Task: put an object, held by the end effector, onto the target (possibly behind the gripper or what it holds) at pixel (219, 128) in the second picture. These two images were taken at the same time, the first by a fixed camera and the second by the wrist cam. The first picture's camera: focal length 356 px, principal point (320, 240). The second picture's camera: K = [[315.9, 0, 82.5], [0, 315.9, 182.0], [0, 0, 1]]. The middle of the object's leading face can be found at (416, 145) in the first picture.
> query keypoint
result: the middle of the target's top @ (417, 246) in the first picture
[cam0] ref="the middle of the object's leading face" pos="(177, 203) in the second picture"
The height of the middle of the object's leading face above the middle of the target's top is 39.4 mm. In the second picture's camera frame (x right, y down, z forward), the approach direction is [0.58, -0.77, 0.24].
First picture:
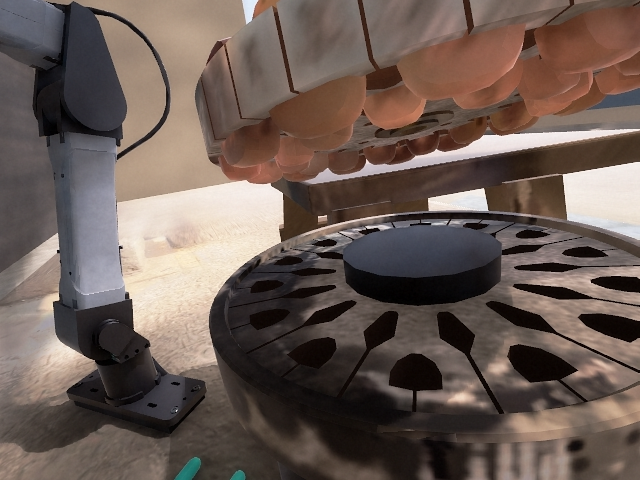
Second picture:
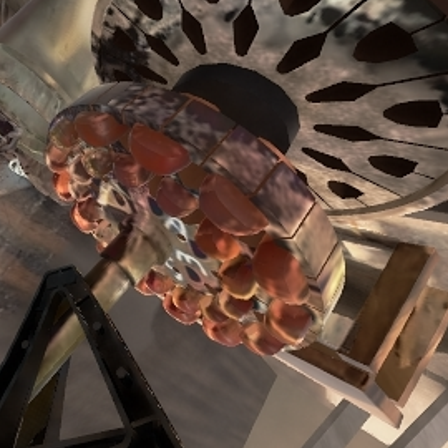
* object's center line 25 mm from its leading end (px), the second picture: (144, 239)
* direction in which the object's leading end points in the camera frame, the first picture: [0.21, 0.98, 0.08]
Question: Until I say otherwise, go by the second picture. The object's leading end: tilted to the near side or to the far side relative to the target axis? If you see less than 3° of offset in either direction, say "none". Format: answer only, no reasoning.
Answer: far side
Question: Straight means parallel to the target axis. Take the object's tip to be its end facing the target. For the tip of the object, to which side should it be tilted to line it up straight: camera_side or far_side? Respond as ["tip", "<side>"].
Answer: ["tip", "camera_side"]
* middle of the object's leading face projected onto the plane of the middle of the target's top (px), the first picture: (422, 255)
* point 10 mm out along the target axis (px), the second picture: (209, 143)
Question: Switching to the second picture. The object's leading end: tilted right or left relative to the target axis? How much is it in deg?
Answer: 8° right
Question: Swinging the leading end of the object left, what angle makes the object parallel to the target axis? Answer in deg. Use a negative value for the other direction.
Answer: 8
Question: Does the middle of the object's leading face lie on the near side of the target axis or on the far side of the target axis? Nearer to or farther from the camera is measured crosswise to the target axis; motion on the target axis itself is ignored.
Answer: far side
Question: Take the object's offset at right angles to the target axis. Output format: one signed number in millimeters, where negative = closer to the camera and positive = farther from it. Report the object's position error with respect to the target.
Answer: 10.7
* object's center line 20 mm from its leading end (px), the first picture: (405, 84)
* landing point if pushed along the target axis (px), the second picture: (217, 141)
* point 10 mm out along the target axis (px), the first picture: (415, 221)
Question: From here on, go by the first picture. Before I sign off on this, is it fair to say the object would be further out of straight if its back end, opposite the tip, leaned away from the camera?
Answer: Yes
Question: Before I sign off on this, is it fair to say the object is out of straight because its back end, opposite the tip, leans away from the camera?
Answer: Yes
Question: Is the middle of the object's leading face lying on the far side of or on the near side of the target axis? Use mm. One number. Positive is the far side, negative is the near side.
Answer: -10.8
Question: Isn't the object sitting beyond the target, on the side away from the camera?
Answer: No
